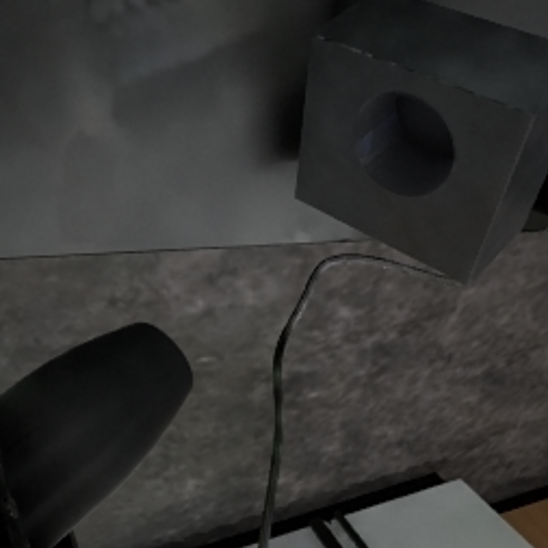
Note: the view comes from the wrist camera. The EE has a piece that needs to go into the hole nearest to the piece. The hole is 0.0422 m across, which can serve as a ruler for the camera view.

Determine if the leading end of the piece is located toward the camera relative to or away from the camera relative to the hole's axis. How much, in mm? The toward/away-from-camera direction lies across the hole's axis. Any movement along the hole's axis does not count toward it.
toward, 11 mm
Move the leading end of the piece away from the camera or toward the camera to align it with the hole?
away
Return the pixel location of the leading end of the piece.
[164, 355]
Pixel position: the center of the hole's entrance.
[400, 146]
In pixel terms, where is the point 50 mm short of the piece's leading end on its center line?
[29, 466]
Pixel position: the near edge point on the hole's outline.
[438, 113]
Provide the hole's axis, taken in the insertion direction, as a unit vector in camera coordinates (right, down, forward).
[0.70, -0.60, 0.38]
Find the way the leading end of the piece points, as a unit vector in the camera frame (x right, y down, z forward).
[0.71, -0.59, 0.39]
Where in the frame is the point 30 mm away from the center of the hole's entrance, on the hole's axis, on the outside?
[353, 186]
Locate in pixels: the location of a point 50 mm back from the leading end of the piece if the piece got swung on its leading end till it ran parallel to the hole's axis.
[31, 469]
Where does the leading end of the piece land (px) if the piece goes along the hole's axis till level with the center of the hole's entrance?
[423, 134]
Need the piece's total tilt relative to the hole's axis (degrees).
1 degree
